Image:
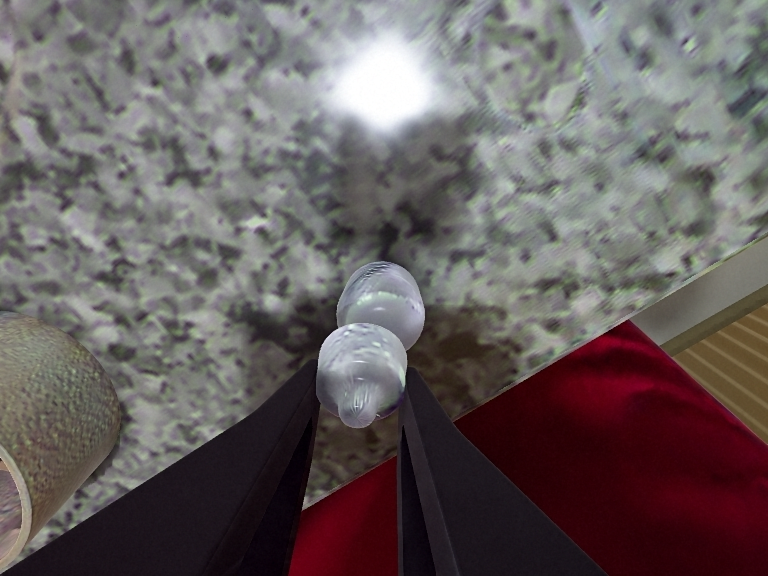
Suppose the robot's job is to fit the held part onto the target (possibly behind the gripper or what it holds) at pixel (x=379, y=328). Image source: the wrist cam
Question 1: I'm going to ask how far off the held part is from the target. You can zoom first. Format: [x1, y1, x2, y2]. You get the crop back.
[240, 270, 460, 490]
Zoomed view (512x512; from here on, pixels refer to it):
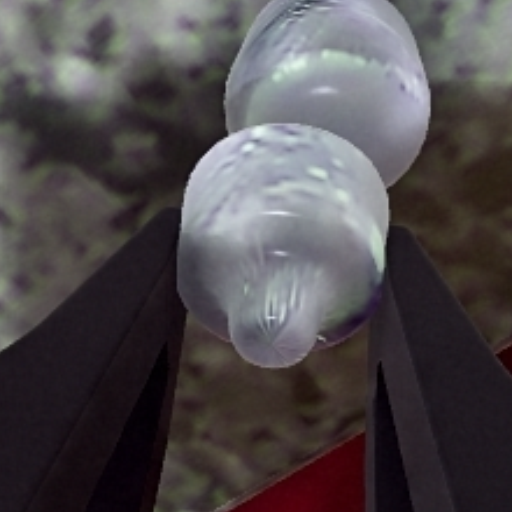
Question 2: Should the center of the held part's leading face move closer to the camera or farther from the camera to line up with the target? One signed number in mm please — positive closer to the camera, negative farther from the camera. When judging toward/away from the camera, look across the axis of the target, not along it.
-1.8
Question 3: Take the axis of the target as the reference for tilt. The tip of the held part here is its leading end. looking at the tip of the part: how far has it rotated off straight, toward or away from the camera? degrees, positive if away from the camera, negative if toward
-13°
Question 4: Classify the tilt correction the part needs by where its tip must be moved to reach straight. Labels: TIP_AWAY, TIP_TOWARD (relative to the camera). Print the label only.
TIP_AWAY
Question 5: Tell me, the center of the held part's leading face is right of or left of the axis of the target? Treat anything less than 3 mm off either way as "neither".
left
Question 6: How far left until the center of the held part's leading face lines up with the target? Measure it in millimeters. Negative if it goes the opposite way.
-3.8
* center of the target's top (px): (325, 135)
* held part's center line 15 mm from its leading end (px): (276, 298)
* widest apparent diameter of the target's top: 126 px
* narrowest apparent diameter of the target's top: 115 px
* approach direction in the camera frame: [0.02, -0.32, 0.95]
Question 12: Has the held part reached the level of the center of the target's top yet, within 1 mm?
no
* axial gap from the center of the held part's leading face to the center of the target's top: 23.2 mm
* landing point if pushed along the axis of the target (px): (298, 120)
